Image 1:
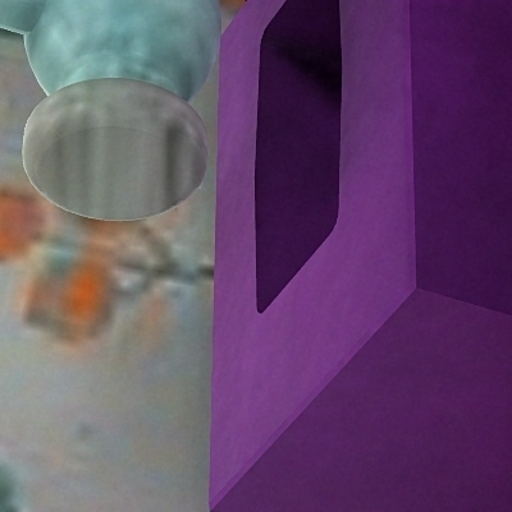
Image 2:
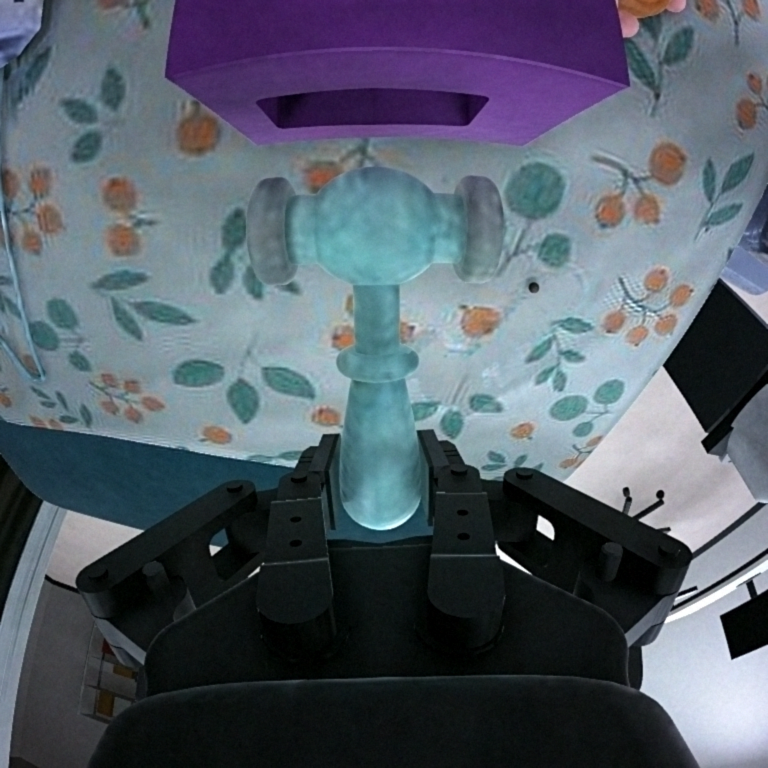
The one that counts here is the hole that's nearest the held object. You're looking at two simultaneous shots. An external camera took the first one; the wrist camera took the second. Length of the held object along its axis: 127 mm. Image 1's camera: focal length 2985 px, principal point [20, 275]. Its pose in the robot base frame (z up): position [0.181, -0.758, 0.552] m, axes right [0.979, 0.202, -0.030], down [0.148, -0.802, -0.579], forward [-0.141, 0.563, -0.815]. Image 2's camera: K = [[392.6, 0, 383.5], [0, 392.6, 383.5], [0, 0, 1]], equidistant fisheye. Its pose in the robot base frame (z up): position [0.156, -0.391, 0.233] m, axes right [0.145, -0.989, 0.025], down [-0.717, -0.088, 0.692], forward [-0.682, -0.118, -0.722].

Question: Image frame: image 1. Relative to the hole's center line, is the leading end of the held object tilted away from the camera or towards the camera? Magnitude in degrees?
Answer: 0°

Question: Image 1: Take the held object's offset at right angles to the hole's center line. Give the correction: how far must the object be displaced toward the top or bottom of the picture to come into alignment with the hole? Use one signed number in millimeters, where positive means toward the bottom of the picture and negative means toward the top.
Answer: +8.4 mm

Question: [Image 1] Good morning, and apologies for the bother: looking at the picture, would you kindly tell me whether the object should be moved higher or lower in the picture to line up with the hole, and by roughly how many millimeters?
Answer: Lower, by 8.4 mm

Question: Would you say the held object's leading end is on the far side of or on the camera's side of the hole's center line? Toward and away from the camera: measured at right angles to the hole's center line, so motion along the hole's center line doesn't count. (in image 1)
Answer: camera's side

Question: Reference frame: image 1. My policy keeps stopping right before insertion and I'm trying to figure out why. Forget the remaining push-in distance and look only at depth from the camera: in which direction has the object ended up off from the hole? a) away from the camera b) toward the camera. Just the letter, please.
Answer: b
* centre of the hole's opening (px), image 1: [297, 124]
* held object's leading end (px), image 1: [211, 52]
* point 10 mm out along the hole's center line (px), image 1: [251, 110]
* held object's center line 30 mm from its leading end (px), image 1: [67, 7]
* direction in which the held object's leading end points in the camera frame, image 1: [0.92, 0.26, 0.28]
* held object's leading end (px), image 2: [374, 167]
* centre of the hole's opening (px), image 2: [372, 108]
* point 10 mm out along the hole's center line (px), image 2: [372, 135]
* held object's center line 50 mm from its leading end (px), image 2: [376, 326]
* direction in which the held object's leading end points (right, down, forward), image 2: [-0.01, -0.94, -0.34]
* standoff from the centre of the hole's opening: 24.6 mm
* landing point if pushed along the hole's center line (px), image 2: [373, 95]
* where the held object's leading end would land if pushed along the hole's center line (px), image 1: [327, 88]

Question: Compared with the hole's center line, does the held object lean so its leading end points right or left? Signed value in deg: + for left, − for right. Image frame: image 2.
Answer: 0
